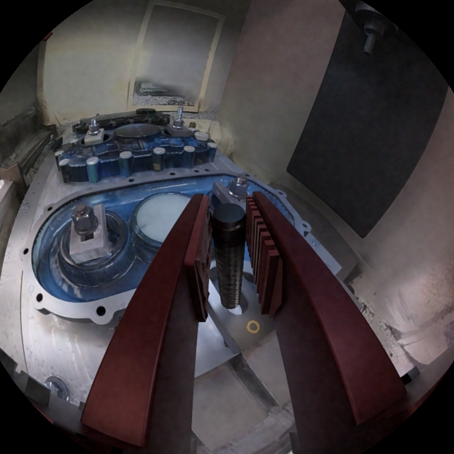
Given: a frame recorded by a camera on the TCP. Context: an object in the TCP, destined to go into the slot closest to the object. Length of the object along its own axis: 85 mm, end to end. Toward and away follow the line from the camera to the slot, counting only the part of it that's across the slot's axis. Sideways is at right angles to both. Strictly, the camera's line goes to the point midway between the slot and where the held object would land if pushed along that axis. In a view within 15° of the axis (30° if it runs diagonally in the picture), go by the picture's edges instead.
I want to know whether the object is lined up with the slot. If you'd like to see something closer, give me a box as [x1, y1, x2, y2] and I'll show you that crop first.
[160, 240, 290, 370]
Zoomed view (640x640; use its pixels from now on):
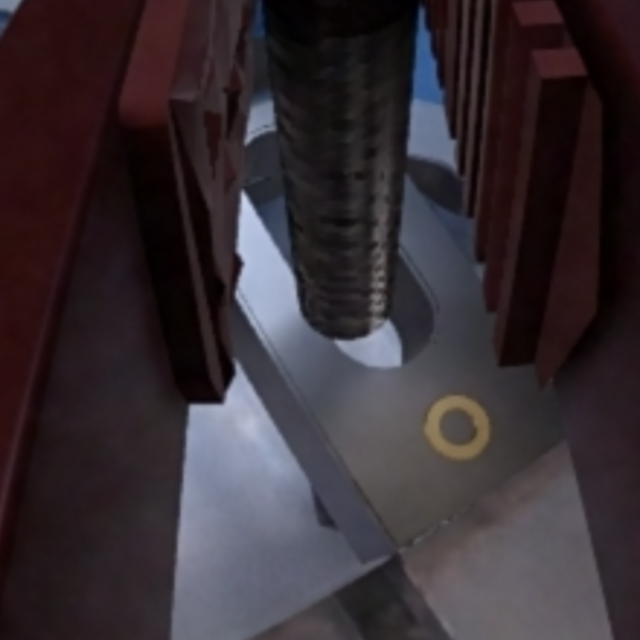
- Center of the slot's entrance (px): (335, 242)
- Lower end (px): (345, 297)
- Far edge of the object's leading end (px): (367, 258)
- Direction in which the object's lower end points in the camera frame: [0.02, 0.73, 0.69]
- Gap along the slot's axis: 0.8 cm
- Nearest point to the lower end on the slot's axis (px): (346, 222)
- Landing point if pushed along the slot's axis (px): (334, 314)
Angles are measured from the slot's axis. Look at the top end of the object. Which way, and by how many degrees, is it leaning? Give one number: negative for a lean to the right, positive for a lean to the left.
+13.1°
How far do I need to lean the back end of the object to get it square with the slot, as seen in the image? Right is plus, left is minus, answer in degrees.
13.1°
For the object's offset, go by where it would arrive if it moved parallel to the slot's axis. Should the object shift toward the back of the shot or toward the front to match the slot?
Toward the back
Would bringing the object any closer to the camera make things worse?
Yes
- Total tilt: 14.8 degrees
